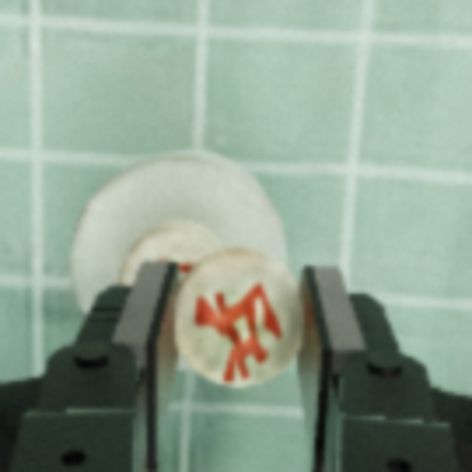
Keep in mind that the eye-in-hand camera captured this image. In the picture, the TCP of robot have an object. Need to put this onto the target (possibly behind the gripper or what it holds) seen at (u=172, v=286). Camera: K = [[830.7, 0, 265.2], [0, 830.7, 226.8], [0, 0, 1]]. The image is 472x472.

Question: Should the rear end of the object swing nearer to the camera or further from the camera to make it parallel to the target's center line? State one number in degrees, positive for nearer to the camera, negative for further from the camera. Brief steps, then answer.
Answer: If it were straight, the object would be seen about 17° from end-on
It's seen about 15° from end-on
Its rear end leans 17 - 15 = 2° nearer to the camera, so its leading end points further from the camera
=> -2
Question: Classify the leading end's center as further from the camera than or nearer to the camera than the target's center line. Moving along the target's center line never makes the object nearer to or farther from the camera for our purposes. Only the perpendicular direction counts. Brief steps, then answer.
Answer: Leading end at (239, 309), target at (172, 286)
Gap along the axis ≈ 28.0 mm
Pushed straight on, it lands at (242, 273)
Its miss has a component of 29.6 px nearer to the camera
Scale that way ≈ 4.25 px/mm
Offset = 29.6 / 4.25 = 7.0 mm
=> nearer
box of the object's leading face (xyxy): [175, 246, 303, 370]
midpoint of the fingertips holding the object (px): (239, 325)
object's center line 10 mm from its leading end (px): (239, 323)
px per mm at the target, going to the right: 4.4
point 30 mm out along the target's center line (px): (156, 327)
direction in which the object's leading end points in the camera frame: [-0.03, -0.16, 0.99]
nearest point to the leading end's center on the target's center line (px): (157, 324)
